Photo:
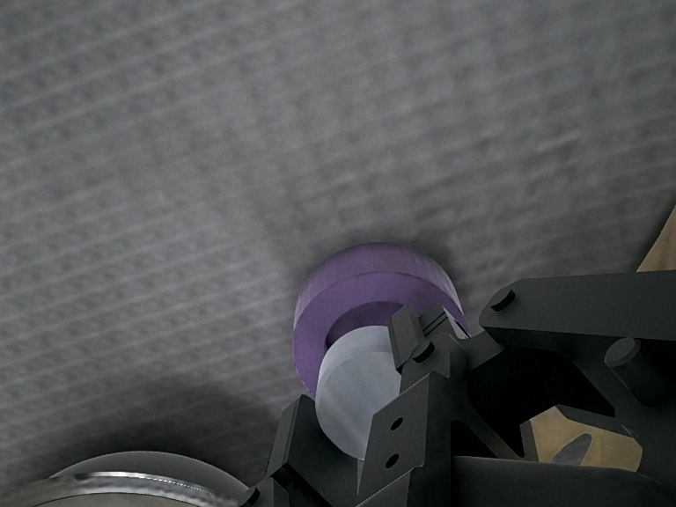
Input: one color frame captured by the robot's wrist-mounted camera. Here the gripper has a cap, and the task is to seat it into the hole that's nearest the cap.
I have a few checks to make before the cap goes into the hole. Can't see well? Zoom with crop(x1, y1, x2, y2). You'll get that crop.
crop(230, 197, 540, 507)
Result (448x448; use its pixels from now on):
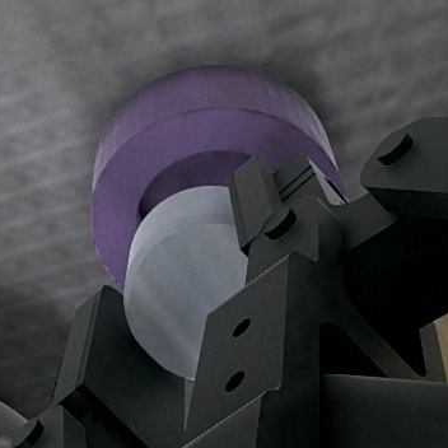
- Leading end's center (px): [212, 265]
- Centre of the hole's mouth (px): [218, 221]
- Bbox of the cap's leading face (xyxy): [129, 185, 296, 342]
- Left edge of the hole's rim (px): [136, 229]
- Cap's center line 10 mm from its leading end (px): [213, 287]
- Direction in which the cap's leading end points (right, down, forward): [0.04, -0.20, 0.98]
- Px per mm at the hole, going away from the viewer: 3.9
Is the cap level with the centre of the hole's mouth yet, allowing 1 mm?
No
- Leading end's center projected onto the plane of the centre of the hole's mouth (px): [206, 198]
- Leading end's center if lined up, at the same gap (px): [225, 291]
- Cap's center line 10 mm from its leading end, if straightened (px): [215, 299]
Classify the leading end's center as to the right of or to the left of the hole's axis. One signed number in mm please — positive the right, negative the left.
-2.1
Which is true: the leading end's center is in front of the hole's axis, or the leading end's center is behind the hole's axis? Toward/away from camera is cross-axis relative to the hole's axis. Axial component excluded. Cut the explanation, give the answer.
In front
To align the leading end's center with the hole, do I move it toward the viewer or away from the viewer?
Away
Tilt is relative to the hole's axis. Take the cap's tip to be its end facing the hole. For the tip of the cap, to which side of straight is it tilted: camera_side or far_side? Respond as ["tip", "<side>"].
["tip", "far_side"]
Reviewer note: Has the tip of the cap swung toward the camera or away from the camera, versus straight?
The tip has swung 14° away from the camera.
